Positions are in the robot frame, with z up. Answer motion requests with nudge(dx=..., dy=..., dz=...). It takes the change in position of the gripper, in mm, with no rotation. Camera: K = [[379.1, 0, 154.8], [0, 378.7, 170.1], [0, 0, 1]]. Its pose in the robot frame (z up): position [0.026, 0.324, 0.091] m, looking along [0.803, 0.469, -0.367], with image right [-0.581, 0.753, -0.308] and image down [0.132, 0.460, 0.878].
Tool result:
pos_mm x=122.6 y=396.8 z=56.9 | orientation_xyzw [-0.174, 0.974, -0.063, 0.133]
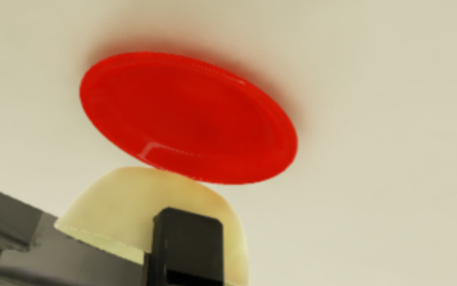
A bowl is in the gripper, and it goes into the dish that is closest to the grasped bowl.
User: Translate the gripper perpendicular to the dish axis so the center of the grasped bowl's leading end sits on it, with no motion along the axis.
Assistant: nudge(dx=-0.3, dy=-6.2, dz=0.0)
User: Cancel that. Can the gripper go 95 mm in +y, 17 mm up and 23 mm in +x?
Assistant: nudge(dx=23.0, dy=95.0, dz=17.0)
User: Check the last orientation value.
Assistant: [-0.174, 0.974, -0.063, 0.133]
